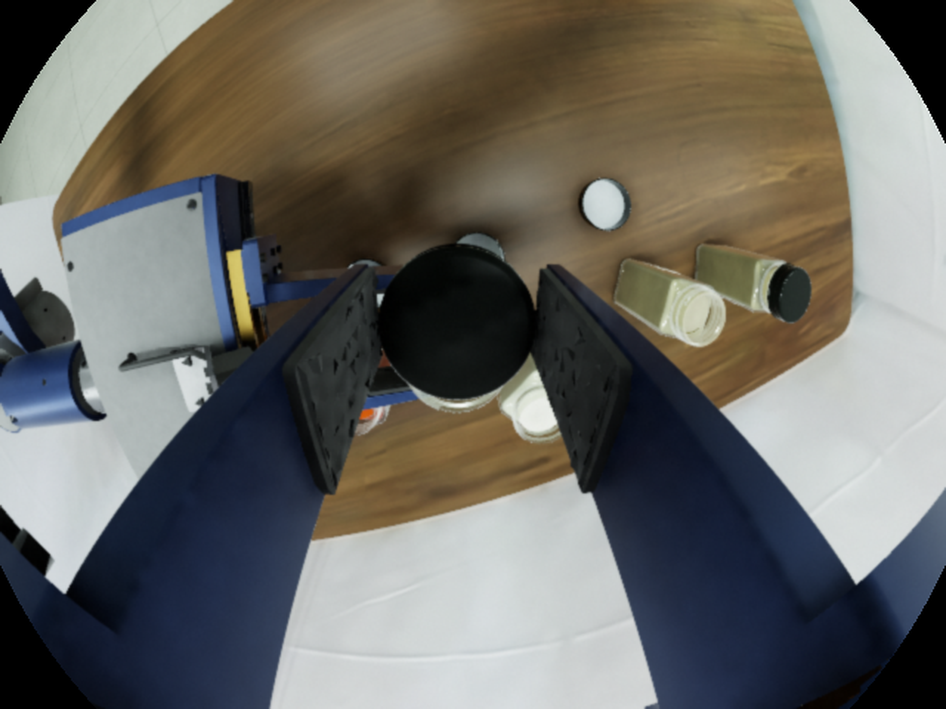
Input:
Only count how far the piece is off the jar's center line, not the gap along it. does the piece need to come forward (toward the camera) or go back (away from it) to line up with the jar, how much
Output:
back, 24 mm
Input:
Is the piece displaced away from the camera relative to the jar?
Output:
No
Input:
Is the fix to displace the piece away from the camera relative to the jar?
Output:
Yes
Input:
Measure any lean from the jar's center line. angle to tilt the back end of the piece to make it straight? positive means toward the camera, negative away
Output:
-5°
